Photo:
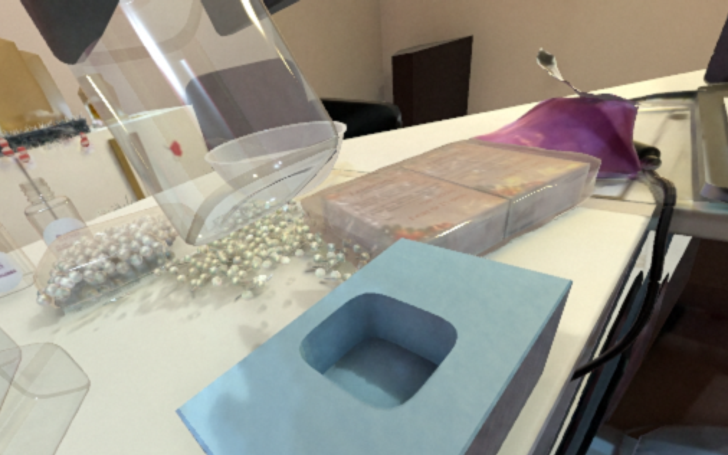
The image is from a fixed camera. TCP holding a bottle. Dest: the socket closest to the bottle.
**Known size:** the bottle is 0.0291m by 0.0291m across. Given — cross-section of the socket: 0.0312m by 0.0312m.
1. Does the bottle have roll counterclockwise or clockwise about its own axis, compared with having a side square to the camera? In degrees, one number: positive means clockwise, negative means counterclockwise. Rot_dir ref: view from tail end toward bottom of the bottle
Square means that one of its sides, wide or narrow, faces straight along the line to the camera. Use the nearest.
-30
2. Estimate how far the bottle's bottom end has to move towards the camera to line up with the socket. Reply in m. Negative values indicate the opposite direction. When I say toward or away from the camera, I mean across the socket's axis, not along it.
0.0020
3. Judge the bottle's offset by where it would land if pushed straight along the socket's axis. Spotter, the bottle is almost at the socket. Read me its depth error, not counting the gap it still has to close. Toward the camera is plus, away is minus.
-2.0 mm
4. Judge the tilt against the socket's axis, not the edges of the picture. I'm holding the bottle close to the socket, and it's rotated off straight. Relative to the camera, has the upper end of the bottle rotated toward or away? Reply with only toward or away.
away
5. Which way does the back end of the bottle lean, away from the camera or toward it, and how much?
Away from the camera, 28 degrees.
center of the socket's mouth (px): (375, 339)
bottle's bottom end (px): (264, 204)
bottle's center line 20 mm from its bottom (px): (203, 106)
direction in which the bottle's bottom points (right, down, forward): [0.53, 0.84, 0.10]
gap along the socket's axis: 0.0376 m
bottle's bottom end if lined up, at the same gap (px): (360, 188)
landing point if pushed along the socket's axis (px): (304, 346)
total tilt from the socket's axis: 34°
